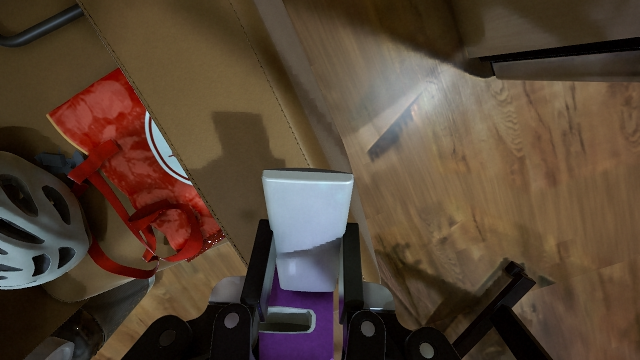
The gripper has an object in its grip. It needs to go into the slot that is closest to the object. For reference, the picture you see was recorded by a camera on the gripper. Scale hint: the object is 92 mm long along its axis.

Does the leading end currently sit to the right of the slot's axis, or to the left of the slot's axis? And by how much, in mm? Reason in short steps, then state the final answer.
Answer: Leading end at (308, 285), slot at (278, 319)
Gap along the axis ≈ 5.5 mm
Pushed straight in, it lands at (308, 289)
Its miss has a component of 33.6 px to the right
Scale that way ≈ 1.75 px/mm
Offset = 33.6 / 1.75 = 19.2 mm
=> 19.2 mm right
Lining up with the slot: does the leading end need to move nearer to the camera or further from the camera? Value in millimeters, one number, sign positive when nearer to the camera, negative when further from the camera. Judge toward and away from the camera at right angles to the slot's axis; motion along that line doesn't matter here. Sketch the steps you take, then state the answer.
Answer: Leading end at (308, 285), slot at (278, 319)
Gap along the axis ≈ 5.5 mm
Pushed straight in, it lands at (308, 289)
Its miss has a component of 23.4 px further from the camera
Scale that way ≈ 1.75 px/mm
Offset = 23.4 / 1.75 = 13.4 mm
=> +13.4
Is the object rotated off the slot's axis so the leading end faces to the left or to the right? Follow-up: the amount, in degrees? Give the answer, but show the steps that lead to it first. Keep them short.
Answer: Leading end at (308, 285)
50 mm back along its center line: (307, 239)
If it were straight, that would be at (306, 238)
The difference has a component of 1.2 px to the right
At about 2.18 px/mm, that's 1.2 / 2.18 = 0.6 mm
Its rear end leans asin(0.6 / 50) = 1° that way, so its leading end points to the left
=> 1 degree left
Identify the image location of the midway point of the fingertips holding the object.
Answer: (308, 232)
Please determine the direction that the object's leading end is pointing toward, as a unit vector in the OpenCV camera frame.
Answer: [-0.03, 0.70, 0.71]
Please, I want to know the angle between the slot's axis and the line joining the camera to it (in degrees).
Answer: 19
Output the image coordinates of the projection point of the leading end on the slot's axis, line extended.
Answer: (277, 315)
